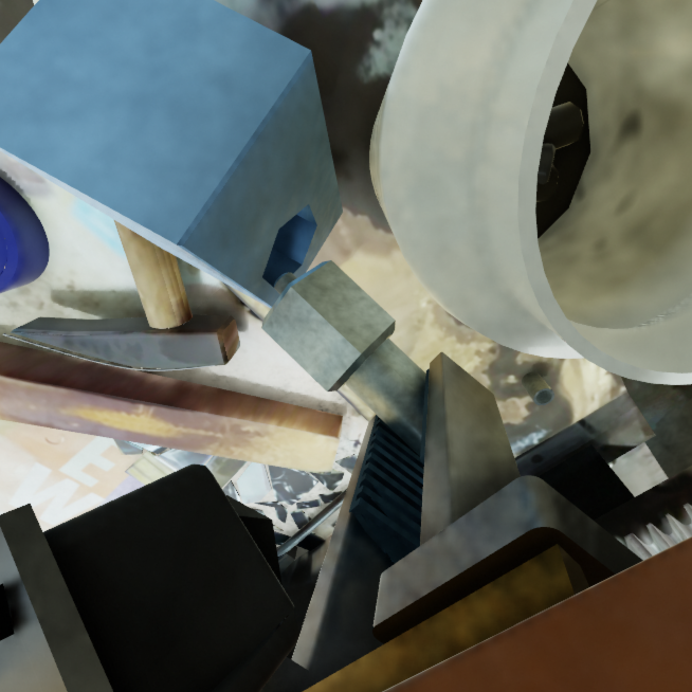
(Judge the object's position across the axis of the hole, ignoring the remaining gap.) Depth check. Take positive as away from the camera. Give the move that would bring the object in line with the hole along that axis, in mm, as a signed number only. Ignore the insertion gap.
+15
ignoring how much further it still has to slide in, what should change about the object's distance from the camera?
make it farther
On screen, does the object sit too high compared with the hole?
No
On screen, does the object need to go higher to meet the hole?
Yes
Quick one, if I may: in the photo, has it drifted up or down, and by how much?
Down, 11 mm
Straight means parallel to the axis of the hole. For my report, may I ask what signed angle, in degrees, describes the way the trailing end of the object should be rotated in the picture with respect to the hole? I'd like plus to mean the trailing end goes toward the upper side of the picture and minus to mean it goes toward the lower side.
+14.6°
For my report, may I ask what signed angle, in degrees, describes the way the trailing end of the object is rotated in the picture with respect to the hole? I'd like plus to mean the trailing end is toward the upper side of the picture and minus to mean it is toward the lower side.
-14.6°
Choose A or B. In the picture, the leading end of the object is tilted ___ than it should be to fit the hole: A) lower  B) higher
B
